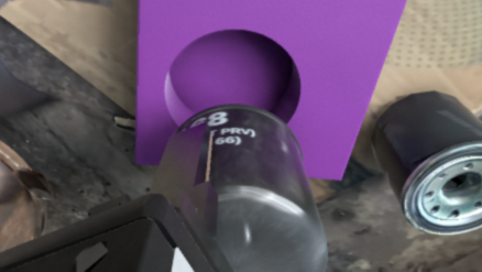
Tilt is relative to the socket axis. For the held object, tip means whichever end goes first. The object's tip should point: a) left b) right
a
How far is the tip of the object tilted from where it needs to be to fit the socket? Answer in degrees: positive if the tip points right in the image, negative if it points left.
+2°
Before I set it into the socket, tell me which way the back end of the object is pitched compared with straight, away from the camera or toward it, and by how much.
Toward the camera by 8°
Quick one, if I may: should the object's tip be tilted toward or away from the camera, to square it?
Toward
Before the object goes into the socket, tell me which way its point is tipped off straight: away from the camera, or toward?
Away
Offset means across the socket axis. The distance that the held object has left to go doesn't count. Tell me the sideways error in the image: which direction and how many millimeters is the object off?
Left, 2.5 mm
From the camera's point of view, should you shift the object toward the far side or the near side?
The near side
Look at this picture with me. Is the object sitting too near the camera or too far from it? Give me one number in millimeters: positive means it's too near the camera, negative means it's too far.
-26.5 mm
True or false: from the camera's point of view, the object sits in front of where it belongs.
False
